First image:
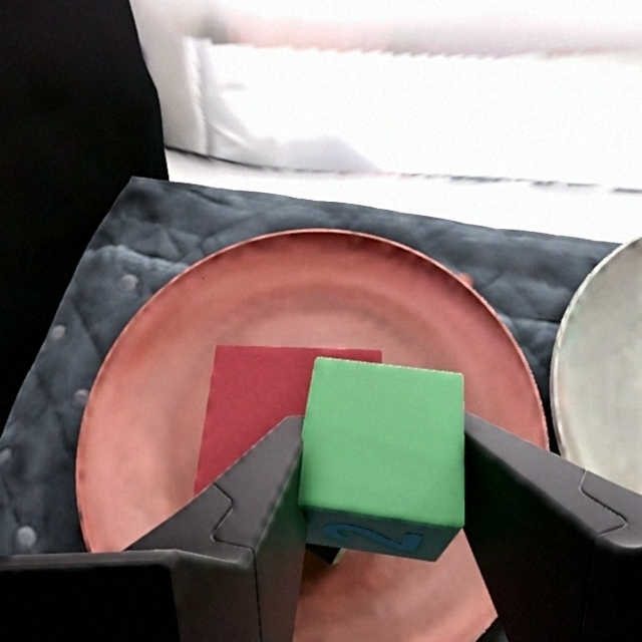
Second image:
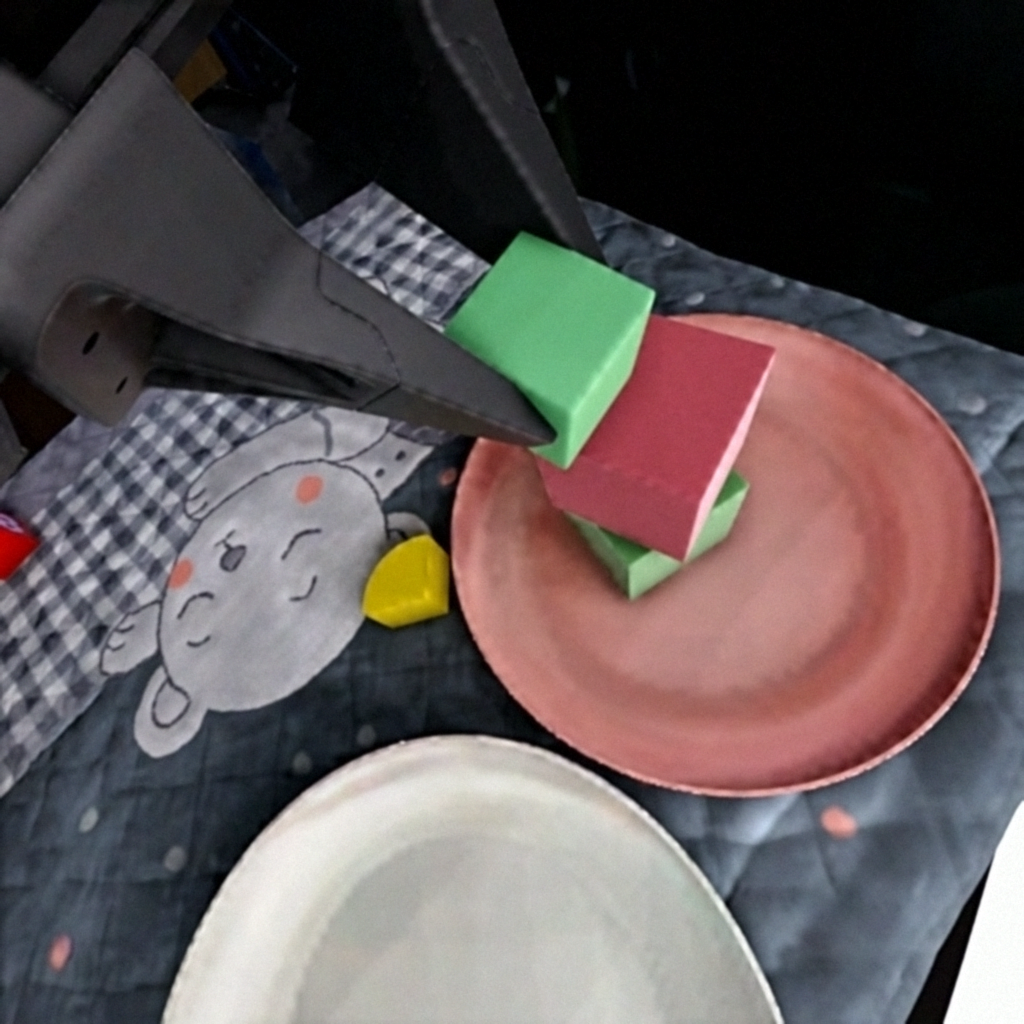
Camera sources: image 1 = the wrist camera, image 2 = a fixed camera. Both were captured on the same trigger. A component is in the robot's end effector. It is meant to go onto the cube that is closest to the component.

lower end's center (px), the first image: x=373, y=484
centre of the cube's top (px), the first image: x=290, y=430
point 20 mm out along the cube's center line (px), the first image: x=278, y=412
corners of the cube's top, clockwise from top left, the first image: x=214, y=343, x=382, y=348, x=379, y=534, x=187, y=521
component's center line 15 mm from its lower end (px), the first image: x=377, y=460
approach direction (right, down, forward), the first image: [0.08, 0.40, 0.91]
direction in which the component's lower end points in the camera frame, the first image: [0.02, 0.58, 0.82]
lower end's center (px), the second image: x=546, y=391
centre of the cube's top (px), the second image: x=648, y=389
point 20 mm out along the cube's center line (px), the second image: x=650, y=338
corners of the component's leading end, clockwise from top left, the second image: x=528, y=319, x=631, y=374, x=565, y=471, x=461, y=409
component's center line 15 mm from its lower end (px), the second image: x=546, y=355
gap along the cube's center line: 21 mm
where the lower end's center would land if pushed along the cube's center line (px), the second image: x=558, y=438
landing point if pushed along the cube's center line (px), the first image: x=372, y=493
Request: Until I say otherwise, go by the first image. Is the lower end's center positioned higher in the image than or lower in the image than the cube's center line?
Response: lower
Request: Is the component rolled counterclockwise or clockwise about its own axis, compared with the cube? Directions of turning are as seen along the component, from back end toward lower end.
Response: clockwise
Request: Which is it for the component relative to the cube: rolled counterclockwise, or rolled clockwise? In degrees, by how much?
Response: 4.2° clockwise
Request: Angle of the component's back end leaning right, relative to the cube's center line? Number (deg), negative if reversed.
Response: 3.4
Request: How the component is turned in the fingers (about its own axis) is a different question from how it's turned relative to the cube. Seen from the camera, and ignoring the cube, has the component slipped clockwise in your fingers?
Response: Yes
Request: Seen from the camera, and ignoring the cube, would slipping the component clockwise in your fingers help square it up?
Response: No
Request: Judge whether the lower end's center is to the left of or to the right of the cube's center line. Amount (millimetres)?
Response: 22 mm right
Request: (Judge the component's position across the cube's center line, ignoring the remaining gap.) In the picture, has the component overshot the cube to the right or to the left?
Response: It has overshot to the right.
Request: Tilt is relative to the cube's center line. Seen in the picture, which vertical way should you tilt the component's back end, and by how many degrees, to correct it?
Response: Down, 11.5°
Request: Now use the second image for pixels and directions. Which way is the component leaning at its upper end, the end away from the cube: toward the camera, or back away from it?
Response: Toward the camera
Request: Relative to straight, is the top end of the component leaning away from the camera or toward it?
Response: It leans 8.5 degrees toward the camera.
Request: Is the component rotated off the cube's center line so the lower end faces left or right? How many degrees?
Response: 8.6° left
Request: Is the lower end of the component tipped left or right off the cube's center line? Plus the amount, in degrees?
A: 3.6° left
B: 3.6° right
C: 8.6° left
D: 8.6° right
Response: C
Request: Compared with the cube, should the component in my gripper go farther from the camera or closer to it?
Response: It should go farther from the camera.
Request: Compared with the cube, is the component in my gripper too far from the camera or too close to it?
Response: It's too close to the camera.
